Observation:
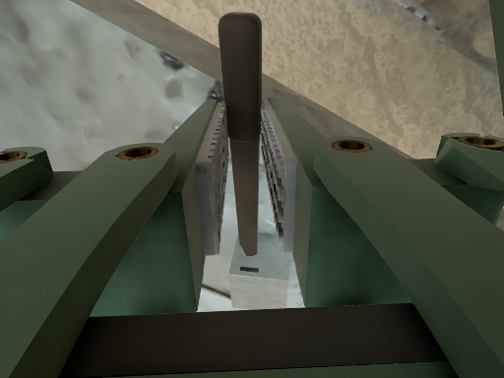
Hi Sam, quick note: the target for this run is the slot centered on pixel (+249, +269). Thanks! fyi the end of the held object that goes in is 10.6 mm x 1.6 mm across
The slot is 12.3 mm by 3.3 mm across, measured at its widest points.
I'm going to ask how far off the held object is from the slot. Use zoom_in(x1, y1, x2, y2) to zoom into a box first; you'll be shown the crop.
zoom_in(170, 200, 310, 340)
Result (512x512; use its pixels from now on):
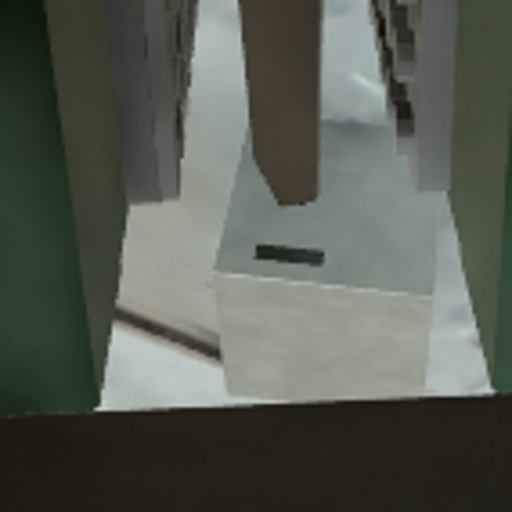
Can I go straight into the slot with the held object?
Not yet. Roll the held object 11° counterclockwise, as seen from its rear end. Shift the held object 10 mm away from the camera. Then guide it straight in.
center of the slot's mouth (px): (289, 254)
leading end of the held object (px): (286, 205)
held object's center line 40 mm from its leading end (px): (279, 13)
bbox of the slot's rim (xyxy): [253, 243, 324, 266]
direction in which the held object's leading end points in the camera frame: [0.02, 0.78, 0.63]
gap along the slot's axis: 27 mm
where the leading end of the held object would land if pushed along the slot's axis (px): (291, 304)
